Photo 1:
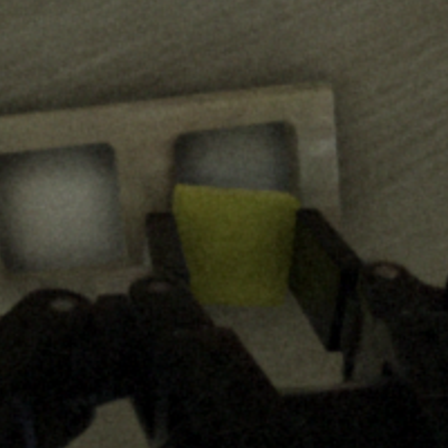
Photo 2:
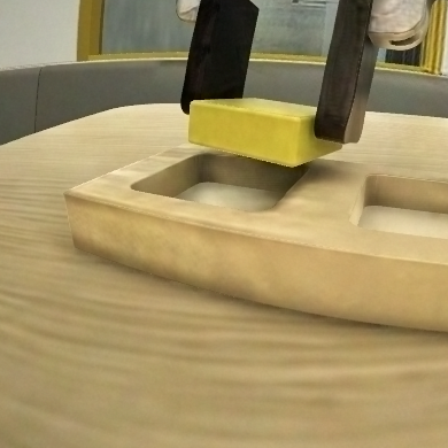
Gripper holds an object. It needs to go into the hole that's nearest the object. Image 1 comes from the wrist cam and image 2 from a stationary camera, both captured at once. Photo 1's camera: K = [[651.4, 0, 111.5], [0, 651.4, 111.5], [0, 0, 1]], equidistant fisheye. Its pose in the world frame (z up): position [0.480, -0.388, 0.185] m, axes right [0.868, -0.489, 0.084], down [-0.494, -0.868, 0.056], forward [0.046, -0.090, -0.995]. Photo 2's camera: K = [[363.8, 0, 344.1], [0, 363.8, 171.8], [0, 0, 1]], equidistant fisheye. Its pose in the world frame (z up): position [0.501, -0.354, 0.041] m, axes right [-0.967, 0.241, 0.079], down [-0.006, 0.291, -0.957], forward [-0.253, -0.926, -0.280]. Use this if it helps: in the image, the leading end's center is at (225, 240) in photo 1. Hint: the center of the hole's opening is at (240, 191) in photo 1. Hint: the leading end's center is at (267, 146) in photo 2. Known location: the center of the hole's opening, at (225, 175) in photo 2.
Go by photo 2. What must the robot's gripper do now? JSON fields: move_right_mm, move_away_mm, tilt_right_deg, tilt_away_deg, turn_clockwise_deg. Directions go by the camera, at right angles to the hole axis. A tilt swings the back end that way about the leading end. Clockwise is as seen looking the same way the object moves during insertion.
{"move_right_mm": -10.9, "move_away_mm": -8.2, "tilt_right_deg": -4, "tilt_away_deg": -1, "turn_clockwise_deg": -11}

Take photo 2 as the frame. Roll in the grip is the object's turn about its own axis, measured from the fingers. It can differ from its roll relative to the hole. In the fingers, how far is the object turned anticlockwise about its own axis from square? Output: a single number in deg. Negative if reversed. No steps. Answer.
-6

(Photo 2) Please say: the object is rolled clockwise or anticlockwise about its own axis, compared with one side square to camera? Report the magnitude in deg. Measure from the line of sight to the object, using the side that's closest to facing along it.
31° clockwise
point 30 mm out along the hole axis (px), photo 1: (276, 213)
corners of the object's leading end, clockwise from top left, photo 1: (174, 183), (289, 191), (273, 293), (161, 288)
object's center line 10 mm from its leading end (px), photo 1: (233, 252)
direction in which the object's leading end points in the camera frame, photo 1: [-0.04, -0.10, 0.99]
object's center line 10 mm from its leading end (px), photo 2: (271, 109)
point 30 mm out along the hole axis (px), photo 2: (227, 50)
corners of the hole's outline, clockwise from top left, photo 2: (122, 187), (201, 152), (313, 165), (265, 213)
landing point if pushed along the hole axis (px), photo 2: (267, 166)
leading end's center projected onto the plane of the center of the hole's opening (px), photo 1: (220, 236)
